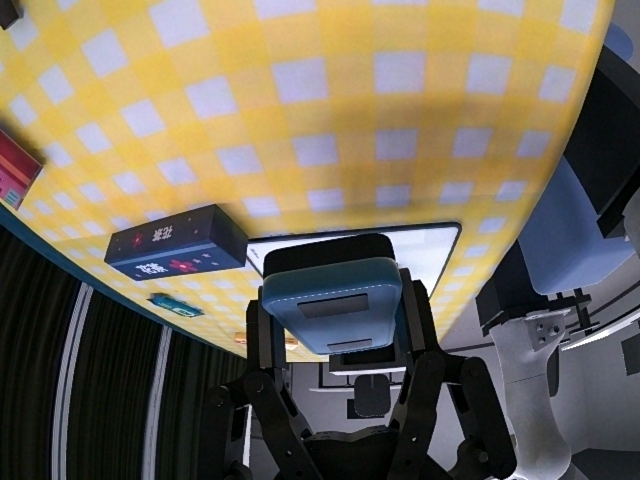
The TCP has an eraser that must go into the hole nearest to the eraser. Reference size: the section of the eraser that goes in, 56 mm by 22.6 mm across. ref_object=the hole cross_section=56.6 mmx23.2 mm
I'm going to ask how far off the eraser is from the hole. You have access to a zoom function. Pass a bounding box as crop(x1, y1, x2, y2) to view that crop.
crop(240, 240, 410, 410)
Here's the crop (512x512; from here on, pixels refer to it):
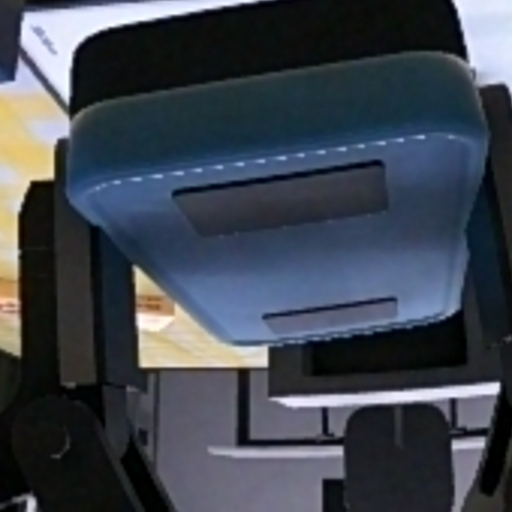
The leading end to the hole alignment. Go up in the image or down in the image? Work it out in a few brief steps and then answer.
Leading end at [334, 293], hole at [383, 339]
Gap along the axis ≈ 92.7 mm
Pushed straight in, it lands at [380, 347]
Its miss has a component of 8.2 px down in the image
Scale that way ≈ 2.85 px/mm
Offset = 8.2 / 2.85 = 2.9 mm
Answer: Up
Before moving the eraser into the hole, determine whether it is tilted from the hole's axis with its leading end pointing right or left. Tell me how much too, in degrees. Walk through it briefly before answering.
Leading end at [334, 293]
50 mm back along its center line: [312, 229]
If it were straight, that would be at [290, 238]
The difference has a component of 22.4 px right
At about 5.24 px/mm, that's 22.4 / 5.24 = 4.3 mm
Its back end leans asin(4.3 / 50) = 5° that way, so its leading end points left
Answer: 5 degrees left
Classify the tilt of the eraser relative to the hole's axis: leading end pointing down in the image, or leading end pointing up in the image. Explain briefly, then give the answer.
Leading end at [334, 293]
50 mm back along its center line: [312, 229]
If it were straight, that would be at [290, 238]
The difference has a component of 7.8 px up in the image
At about 5.05 px/mm, that's 7.8 / 5.05 = 1.5 mm
Its back end leans asin(1.5 / 50) = 2° that way, so its leading end points down in the image
Answer: Down
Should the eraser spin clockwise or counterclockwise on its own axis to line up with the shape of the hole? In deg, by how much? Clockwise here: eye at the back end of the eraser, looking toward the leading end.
5 degrees clockwise
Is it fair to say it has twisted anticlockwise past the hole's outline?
Yes
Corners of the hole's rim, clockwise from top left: [301, 312], [463, 299], [468, 365], [301, 377]
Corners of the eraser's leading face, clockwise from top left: [238, 261], [421, 235], [435, 323], [246, 349]
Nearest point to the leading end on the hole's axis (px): [338, 281]
